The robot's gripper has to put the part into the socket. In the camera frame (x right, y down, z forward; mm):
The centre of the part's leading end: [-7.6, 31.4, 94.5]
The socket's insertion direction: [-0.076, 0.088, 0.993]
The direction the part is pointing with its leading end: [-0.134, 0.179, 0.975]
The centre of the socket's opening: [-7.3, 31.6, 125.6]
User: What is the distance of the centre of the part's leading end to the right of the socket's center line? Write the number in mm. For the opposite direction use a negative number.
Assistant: -2.7

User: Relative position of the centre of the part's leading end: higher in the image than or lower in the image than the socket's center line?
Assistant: lower

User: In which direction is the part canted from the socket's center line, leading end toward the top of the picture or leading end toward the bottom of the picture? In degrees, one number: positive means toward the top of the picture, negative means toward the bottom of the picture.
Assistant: -5.3

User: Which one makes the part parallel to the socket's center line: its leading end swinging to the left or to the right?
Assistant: right
